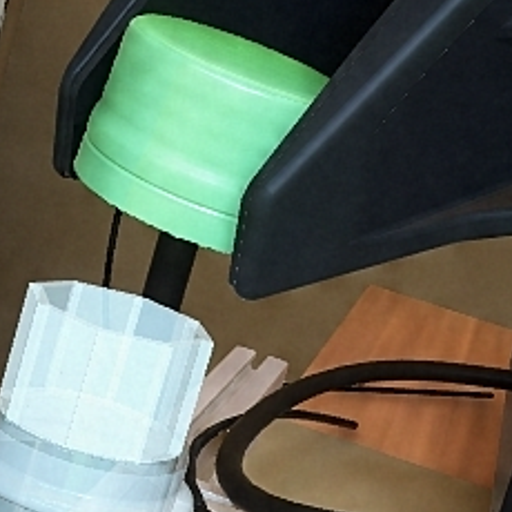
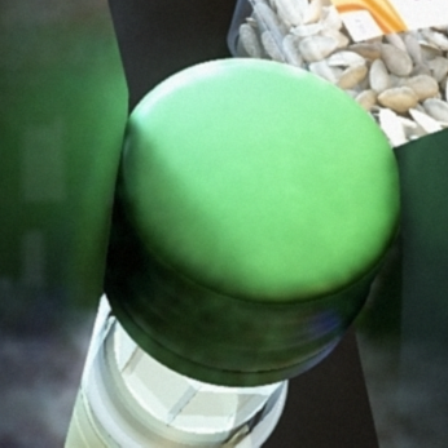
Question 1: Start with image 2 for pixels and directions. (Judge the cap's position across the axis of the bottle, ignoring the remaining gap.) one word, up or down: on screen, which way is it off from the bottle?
down

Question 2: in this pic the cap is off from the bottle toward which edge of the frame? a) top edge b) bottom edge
b

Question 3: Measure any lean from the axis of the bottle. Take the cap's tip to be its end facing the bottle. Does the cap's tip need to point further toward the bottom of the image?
No

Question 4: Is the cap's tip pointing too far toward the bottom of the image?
Yes

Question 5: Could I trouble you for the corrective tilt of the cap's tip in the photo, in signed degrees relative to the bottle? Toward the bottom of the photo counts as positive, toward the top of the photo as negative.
-2°

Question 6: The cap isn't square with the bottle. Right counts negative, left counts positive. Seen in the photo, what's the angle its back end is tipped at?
7°

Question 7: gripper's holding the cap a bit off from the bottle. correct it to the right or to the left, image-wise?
to the right
